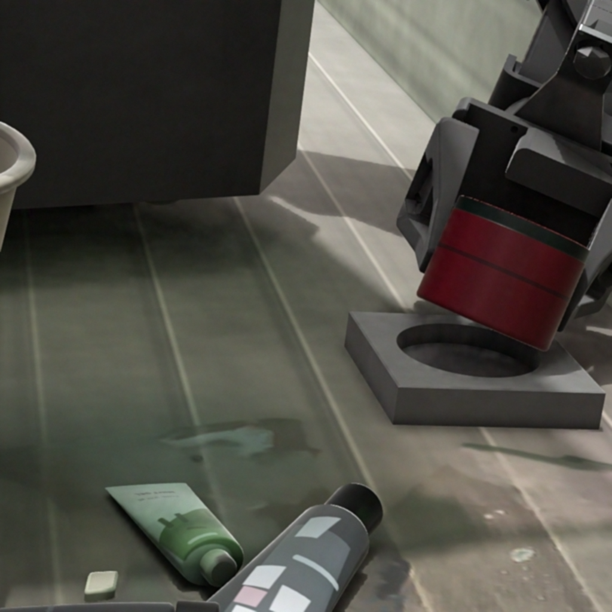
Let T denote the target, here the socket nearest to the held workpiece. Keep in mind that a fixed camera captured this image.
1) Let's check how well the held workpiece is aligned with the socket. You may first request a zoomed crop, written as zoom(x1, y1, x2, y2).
zoom(292, 130, 612, 450)
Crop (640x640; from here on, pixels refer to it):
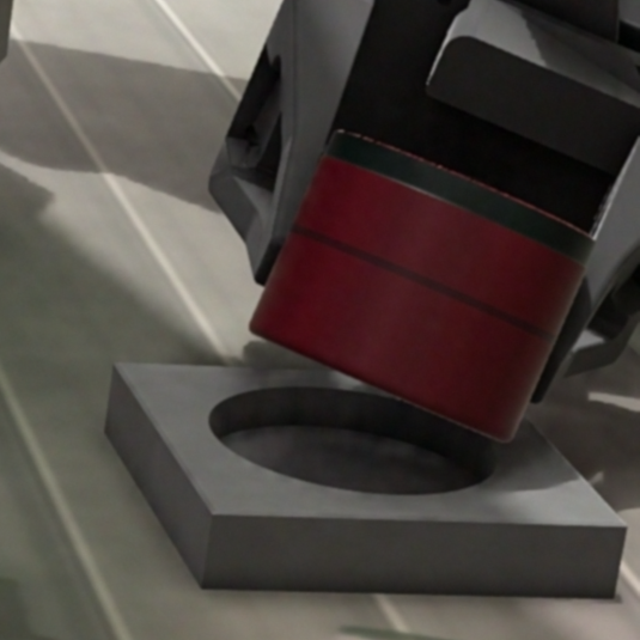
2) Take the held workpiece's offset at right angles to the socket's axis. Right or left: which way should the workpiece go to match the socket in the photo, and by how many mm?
Left, 3.7 mm
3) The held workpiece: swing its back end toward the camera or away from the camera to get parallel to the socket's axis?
toward
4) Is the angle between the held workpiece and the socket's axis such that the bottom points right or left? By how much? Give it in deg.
left, 14.3°
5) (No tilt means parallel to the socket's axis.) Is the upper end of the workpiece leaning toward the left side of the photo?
No
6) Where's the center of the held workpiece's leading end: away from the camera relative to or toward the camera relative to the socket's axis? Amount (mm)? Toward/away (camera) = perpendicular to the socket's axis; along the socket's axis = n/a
toward, 1.4 mm
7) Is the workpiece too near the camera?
Yes
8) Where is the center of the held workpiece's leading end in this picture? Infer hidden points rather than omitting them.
(377, 388)
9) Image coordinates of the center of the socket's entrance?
(352, 438)
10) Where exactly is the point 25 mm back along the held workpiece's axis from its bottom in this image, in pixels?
(420, 288)
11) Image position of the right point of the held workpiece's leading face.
(509, 445)
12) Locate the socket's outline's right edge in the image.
(497, 462)
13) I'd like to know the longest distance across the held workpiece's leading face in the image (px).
286 px
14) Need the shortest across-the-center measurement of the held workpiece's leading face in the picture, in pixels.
2 px
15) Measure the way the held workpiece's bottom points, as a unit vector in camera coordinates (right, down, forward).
[-0.40, 0.92, 0.04]
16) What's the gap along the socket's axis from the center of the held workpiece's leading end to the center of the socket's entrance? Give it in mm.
13.8 mm
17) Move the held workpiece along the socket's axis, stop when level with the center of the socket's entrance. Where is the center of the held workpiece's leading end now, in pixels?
(368, 443)
